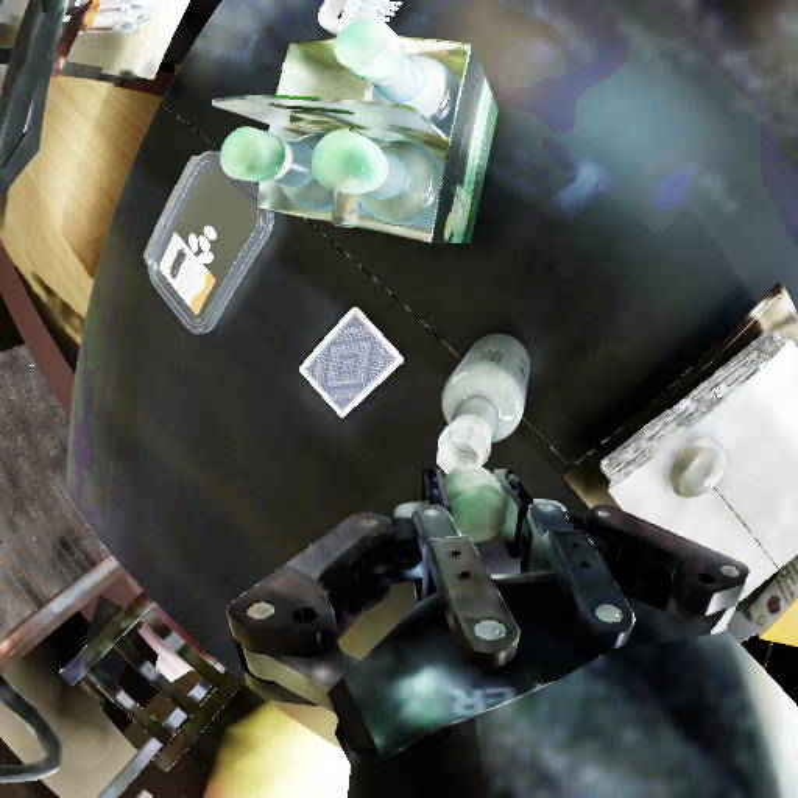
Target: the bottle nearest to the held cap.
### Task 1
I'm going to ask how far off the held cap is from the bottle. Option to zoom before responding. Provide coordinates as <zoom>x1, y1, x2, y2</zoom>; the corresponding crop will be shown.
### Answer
<zoom>390, 390, 550, 550</zoom>
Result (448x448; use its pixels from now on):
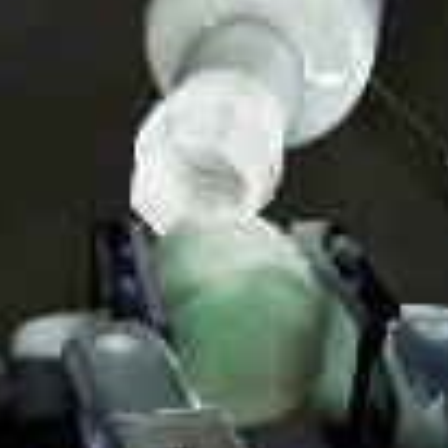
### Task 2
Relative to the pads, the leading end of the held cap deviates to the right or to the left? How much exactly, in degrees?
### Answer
Left, 1°
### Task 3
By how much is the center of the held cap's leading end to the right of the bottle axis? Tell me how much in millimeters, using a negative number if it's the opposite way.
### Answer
8.6
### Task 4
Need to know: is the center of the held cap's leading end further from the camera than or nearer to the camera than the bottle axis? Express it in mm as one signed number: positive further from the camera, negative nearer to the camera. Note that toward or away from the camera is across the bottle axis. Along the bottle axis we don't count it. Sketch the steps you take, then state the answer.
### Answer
Leading end at (217, 287), bottle at (193, 193)
Gap along the axis ≈ 12.4 mm
Pushed straight on, it lands at (232, 245)
Its miss has a component of 34.0 px further from the camera
Scale that way ≈ 5.46 px/mm
Offset = 34.0 / 5.46 = 6.2 mm
So: 6.2
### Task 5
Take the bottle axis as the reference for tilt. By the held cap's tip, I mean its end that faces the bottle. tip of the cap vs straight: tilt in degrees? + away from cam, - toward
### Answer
+14°
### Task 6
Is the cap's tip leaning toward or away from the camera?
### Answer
It's leaning away from the camera.
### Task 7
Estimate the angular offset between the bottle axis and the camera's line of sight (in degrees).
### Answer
31°
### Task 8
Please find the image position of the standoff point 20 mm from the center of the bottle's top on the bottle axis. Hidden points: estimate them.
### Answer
(163, 260)
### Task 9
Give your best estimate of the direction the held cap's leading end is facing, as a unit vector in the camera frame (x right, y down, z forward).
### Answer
[-0.02, -0.22, 0.98]
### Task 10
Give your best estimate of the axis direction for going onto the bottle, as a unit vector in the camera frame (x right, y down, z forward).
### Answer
[0.33, -0.34, 0.88]
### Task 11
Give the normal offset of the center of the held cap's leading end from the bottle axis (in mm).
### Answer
10.7 mm
